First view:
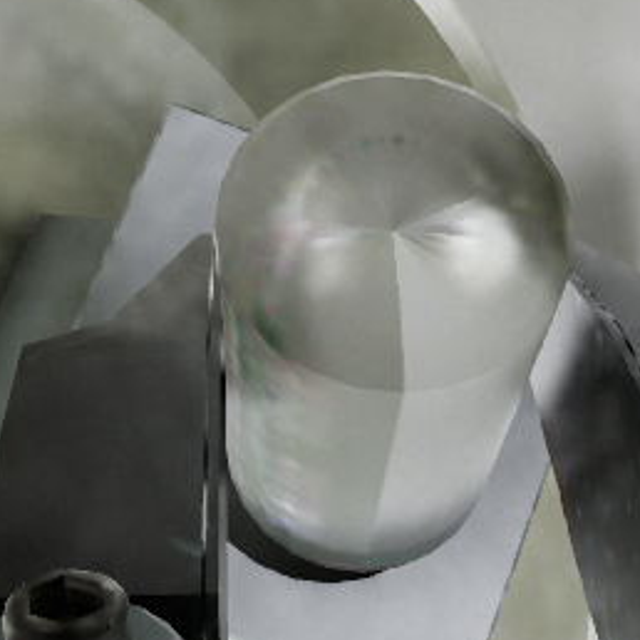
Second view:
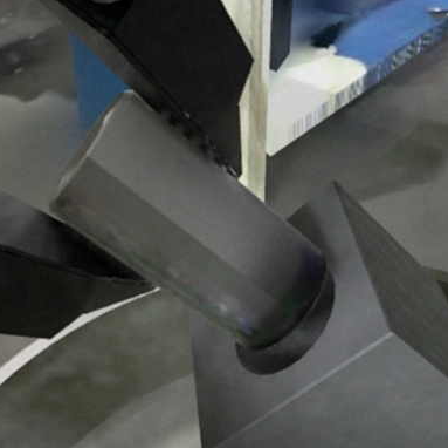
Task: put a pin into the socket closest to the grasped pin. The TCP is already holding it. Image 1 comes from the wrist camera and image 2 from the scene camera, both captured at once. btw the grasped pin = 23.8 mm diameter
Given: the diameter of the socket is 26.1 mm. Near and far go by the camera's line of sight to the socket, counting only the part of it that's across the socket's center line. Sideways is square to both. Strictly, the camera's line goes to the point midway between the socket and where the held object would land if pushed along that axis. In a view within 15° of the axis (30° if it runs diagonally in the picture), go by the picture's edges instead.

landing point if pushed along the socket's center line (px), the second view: (292, 307)
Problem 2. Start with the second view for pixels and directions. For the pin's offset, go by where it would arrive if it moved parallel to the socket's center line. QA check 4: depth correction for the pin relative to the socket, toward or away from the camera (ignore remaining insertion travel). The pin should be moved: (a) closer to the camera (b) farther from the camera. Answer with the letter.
b
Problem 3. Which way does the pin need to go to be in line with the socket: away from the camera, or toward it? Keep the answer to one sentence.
It needs to go away from the camera.
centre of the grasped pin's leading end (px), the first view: (356, 445)
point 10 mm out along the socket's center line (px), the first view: (330, 421)
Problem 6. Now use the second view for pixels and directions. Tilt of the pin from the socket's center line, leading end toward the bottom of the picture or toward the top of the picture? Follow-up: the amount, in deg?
1 degree down
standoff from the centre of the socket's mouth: 2.5 mm
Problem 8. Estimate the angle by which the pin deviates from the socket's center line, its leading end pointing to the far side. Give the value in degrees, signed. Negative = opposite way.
-10
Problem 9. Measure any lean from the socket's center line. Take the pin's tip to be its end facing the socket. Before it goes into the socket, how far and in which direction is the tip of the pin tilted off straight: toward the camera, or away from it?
10° toward the camera
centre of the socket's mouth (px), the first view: (326, 439)
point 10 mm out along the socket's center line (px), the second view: (248, 292)
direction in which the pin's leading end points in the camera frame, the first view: [0.04, 0.44, 0.89]
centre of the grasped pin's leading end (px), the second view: (284, 301)
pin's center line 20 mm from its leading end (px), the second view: (207, 242)
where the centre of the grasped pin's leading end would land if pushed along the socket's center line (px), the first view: (355, 449)
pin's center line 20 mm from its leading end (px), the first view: (370, 365)
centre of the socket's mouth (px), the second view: (282, 316)
